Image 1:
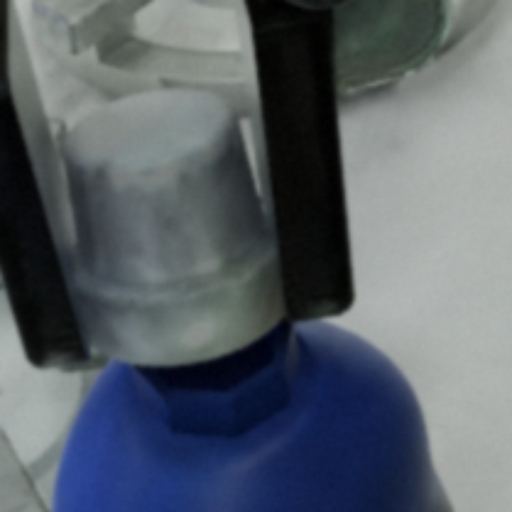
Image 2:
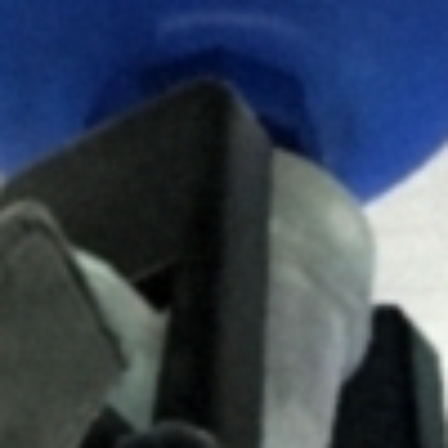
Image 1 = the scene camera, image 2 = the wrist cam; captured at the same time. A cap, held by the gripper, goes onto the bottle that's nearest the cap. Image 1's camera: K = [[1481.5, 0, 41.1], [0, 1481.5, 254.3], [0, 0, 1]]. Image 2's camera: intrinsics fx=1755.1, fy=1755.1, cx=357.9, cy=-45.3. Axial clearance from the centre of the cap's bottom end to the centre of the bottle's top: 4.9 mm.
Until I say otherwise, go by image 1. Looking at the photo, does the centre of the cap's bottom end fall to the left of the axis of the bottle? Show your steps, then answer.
Leading end at (186, 307), bottle at (210, 337)
Gap along the axis ≈ 4.9 mm
Pushed straight on, it lands at (193, 335)
Its miss has a component of 16.3 px to the left
Scale that way ≈ 8.61 px/mm
Offset = 16.3 / 8.61 = 1.9 mm
So: yes
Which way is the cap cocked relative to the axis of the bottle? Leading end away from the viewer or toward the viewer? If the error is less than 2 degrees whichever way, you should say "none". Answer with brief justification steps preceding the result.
If it were straight, the cap would be seen about 44° from end-on
It's seen about 58° from end-on
Its tail end leans 58 - 44 = 14° away from the viewer, so its leading end points toward the viewer
So: toward
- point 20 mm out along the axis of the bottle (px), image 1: (183, 213)
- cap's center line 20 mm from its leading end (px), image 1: (153, 154)
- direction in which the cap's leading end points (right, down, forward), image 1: [0.23, 0.85, 0.48]
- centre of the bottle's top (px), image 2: (217, 187)
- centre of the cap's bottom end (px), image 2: (228, 242)
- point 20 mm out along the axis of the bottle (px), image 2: (243, 349)
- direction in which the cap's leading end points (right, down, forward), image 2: [0.05, -0.60, 0.80]
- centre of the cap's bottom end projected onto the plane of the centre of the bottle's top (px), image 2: (222, 206)
